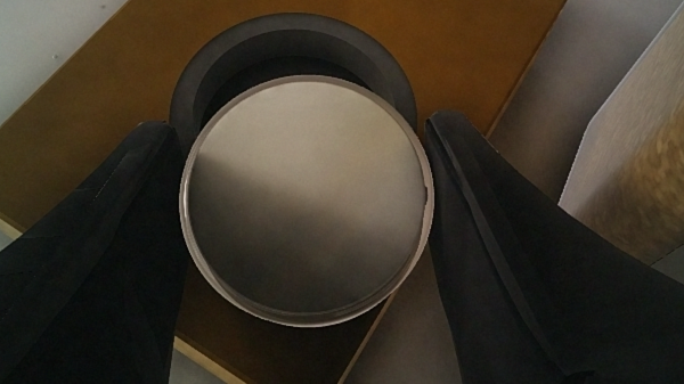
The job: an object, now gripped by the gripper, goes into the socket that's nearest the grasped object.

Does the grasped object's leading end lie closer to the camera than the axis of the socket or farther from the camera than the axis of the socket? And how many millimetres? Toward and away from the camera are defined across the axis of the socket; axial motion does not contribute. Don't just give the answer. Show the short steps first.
Bottom at [311, 210], socket at [295, 112]
Gap along the axis ≈ 6.9 mm
Pushed straight in, it lands at [310, 224]
Its miss has a component of 111.9 px closer to the camera
Scale that way ≈ 4.78 px/mm
Offset = 111.9 / 4.78 = 23.4 mm
Final answer: Closer, 23.4 mm
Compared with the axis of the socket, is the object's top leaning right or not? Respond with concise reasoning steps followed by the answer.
Bottom at [311, 210]
10 mm back along its center line: [309, 200]
If it were straight, that would be at [311, 188]
The difference has a component of 2.6 px left
At about 6.24 px/mm, that's 2.6 / 6.24 = 0.4 mm
Its top leans asin(0.4 / 10) = 2° that way, so its bottom points right
Final answer: No
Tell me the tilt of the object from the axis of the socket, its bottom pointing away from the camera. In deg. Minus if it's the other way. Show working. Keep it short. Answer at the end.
If it were straight, the object would be seen about 21° from end-on
It's seen about 10° from end-on
Its top leans 21 - 10 = 11° closer to the camera, so its bottom points farther from the camera
Final answer: +11
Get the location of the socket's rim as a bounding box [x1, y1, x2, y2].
[192, 29, 395, 206]
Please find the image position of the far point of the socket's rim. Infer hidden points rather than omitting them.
[296, 29]
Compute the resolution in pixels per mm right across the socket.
5.1
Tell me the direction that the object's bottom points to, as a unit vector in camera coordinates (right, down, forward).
[-0.06, 0.27, 0.96]
